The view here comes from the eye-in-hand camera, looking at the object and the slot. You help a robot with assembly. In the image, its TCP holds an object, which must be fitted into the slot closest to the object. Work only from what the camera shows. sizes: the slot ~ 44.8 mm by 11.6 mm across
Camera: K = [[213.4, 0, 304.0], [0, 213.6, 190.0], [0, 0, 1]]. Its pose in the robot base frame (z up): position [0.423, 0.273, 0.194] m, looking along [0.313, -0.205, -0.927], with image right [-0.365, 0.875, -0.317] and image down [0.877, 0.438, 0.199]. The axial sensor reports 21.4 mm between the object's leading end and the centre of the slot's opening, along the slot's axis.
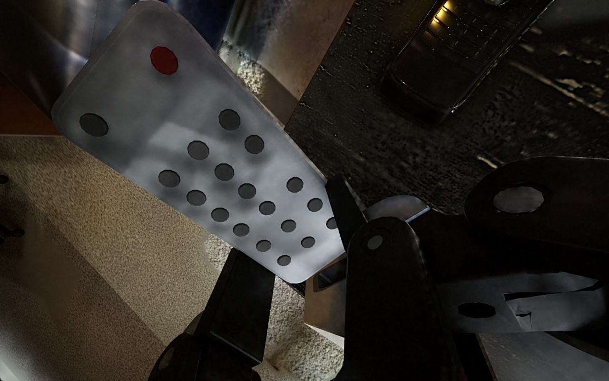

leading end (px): [329, 254]
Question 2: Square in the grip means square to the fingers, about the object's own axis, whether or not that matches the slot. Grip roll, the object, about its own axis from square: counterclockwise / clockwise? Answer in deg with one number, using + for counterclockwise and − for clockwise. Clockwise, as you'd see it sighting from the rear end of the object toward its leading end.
6
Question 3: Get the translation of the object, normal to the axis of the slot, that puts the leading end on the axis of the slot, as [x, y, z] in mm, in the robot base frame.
[0.8, -4.8, -8.8]
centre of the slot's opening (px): [349, 265]
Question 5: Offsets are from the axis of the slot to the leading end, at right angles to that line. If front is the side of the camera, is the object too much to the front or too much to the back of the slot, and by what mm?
Too much to the front, 9.7 mm.
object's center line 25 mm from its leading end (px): [295, 225]
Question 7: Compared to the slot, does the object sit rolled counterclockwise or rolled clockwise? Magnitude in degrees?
counterclockwise, 11°
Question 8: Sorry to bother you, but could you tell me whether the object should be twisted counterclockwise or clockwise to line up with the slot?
Clockwise
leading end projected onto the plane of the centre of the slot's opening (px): [356, 278]
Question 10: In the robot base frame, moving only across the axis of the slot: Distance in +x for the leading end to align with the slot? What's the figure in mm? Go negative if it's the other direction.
0.8
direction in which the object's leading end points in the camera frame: [0.62, 0.63, 0.47]
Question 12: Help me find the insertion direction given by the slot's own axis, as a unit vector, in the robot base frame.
[0.43, 0.81, -0.40]
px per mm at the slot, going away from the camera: 1.3
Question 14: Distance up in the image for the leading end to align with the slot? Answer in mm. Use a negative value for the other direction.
2.5
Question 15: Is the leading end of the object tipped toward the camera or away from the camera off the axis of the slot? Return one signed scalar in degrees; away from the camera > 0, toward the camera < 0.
8
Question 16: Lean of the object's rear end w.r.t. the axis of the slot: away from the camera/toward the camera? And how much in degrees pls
toward, 8°
